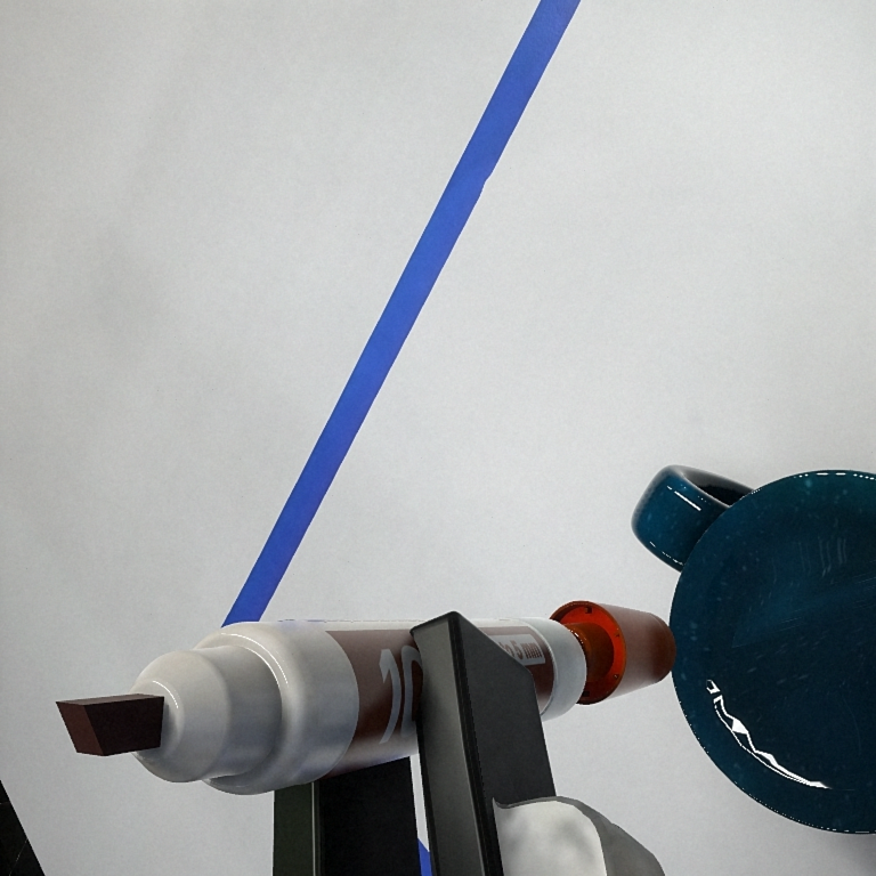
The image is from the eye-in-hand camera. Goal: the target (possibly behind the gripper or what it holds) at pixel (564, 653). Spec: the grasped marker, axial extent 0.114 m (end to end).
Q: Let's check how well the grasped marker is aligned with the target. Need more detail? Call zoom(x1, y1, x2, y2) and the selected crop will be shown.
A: zoom(480, 580, 640, 740)
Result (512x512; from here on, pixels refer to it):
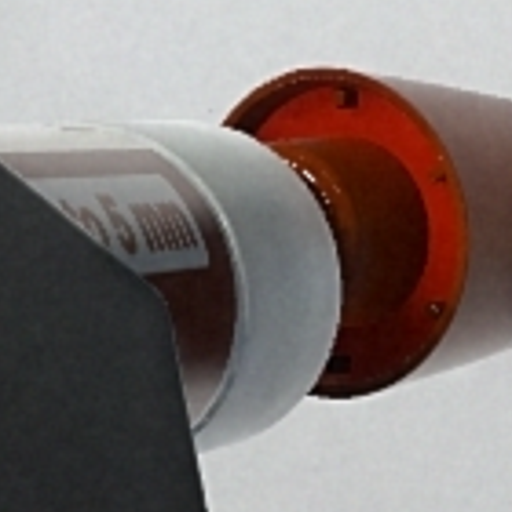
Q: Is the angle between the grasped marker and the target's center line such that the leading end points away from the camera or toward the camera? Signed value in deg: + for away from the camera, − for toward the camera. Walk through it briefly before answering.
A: If it were straight, the grasped marker would be seen about 36° from end-on
It's seen about 20° from end-on
Its back end leans 36 - 20 = 16° toward the camera, so its leading end points away from the camera
=> 16
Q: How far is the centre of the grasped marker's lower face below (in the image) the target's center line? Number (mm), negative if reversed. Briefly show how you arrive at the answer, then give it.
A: Leading end at (187, 283), target at (269, 235)
Gap along the axis ≈ 4.0 mm
Pushed straight on, it lands at (228, 280)
Its miss has a component of 42.8 px down in the image
Scale that way ≈ 18.0 px/mm
Offset = 42.8 / 18.0 = 2.4 mm
=> 2.4
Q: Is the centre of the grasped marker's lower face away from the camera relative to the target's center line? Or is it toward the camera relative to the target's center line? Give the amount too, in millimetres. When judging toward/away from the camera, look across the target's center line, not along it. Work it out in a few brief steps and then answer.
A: Leading end at (187, 283), target at (269, 235)
Gap along the axis ≈ 4.0 mm
Pushed straight on, it lands at (228, 280)
Its miss has a component of 44.6 px away from the camera
Scale that way ≈ 14.53 px/mm
Offset = 44.6 / 14.53 = 3.1 mm
=> away, 3.1 mm
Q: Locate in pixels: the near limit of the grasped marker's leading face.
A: (343, 273)
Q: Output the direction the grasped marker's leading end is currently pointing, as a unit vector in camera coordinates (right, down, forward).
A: [0.42, 0.15, 0.89]
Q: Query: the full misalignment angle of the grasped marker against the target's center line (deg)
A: 17°
